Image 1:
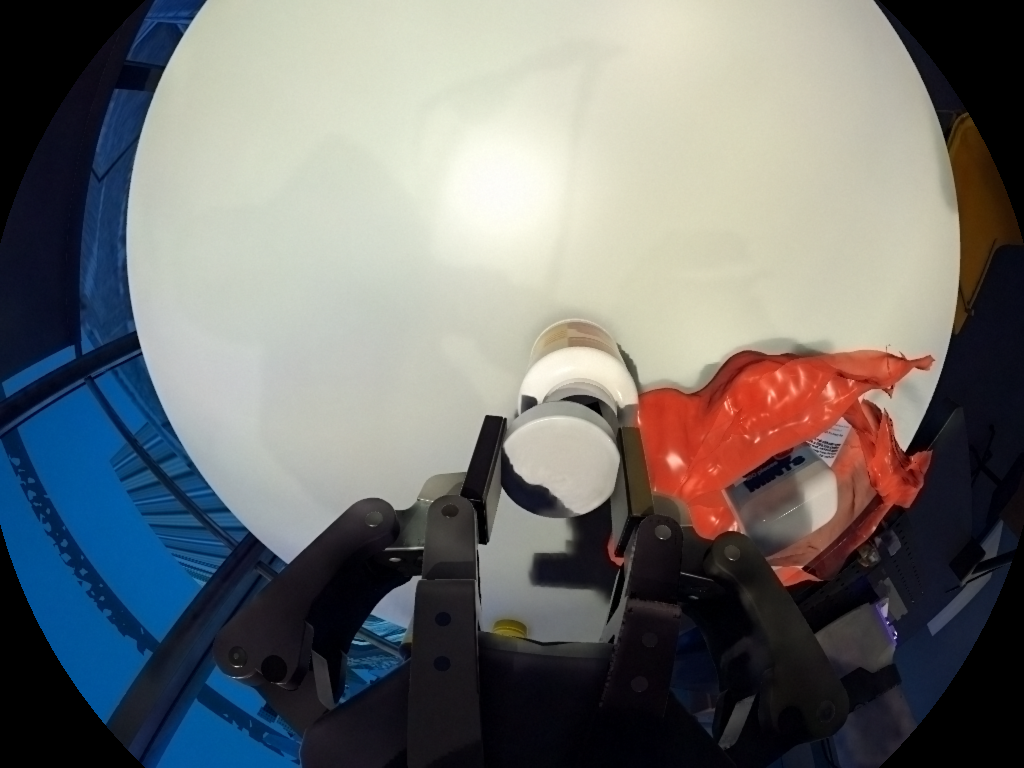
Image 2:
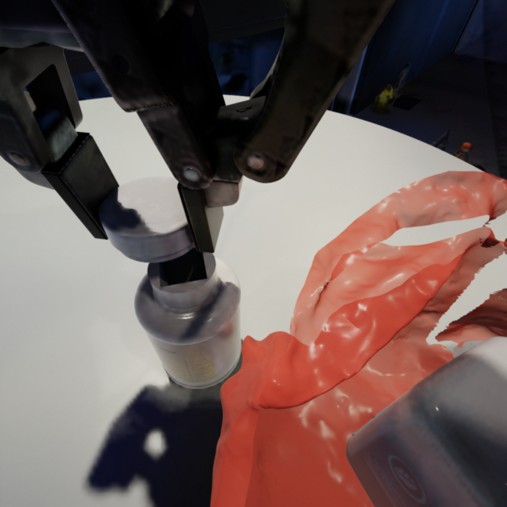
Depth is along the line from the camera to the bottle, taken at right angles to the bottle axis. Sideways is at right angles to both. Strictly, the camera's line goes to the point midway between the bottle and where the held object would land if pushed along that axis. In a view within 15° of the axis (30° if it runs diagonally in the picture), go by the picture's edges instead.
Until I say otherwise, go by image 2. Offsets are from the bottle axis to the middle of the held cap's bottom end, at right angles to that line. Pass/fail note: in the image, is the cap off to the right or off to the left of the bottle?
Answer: Off to the left
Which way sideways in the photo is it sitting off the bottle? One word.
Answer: left
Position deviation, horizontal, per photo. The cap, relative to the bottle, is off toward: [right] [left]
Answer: Left
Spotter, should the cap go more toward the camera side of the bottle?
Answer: Yes
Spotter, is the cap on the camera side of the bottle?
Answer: No
